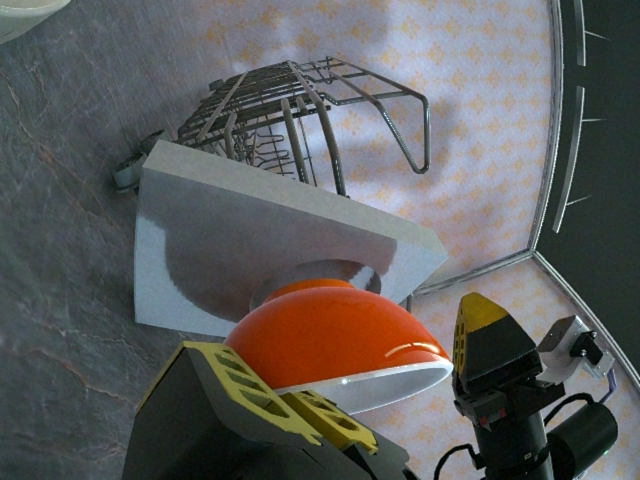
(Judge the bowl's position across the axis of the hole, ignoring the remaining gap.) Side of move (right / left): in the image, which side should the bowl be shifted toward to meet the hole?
Right
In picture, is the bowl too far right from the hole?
No
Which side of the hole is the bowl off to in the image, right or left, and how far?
Left, 4.1 mm
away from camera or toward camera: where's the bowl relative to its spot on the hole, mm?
toward camera, 21.4 mm
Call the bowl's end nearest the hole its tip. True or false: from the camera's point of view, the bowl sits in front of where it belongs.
True
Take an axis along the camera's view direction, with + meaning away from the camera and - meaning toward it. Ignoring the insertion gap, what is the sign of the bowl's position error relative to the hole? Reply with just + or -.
-
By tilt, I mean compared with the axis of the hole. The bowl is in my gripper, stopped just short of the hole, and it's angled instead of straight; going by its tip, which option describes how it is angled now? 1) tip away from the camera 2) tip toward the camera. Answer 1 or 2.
2
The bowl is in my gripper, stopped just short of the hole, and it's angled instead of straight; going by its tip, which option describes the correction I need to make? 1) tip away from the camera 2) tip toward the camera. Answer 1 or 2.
1
